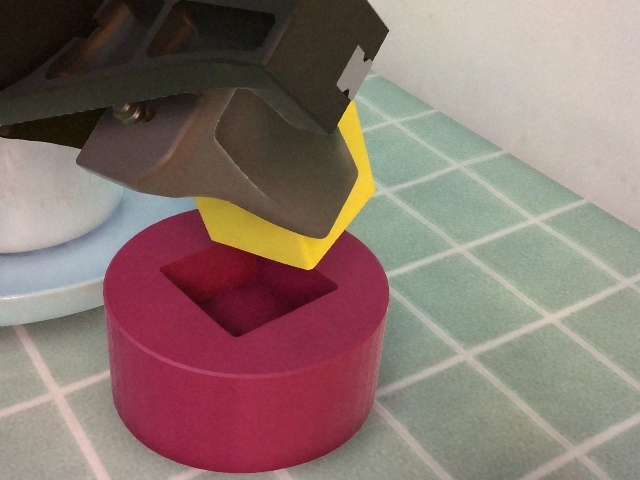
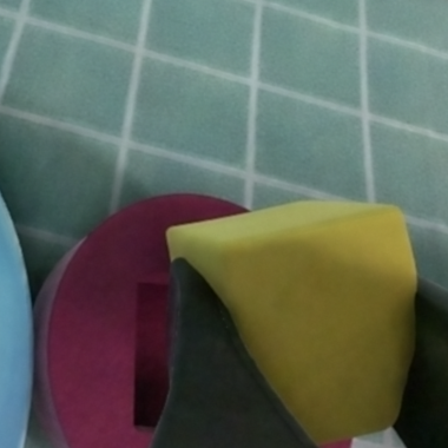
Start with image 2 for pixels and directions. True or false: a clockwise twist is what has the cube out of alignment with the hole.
False
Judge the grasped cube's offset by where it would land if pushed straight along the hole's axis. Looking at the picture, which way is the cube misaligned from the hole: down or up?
Up
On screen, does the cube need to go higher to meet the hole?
No
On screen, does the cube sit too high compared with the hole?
Yes
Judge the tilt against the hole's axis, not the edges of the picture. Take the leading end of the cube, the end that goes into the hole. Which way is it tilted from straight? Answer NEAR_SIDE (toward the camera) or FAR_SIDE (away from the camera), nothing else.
FAR_SIDE
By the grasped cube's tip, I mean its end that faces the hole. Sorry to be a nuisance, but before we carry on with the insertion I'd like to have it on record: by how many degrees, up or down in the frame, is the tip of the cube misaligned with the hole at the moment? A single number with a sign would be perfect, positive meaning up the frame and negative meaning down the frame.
+15°
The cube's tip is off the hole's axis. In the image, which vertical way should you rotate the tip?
Down
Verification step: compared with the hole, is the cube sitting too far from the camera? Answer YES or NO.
YES
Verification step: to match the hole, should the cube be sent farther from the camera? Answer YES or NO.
NO
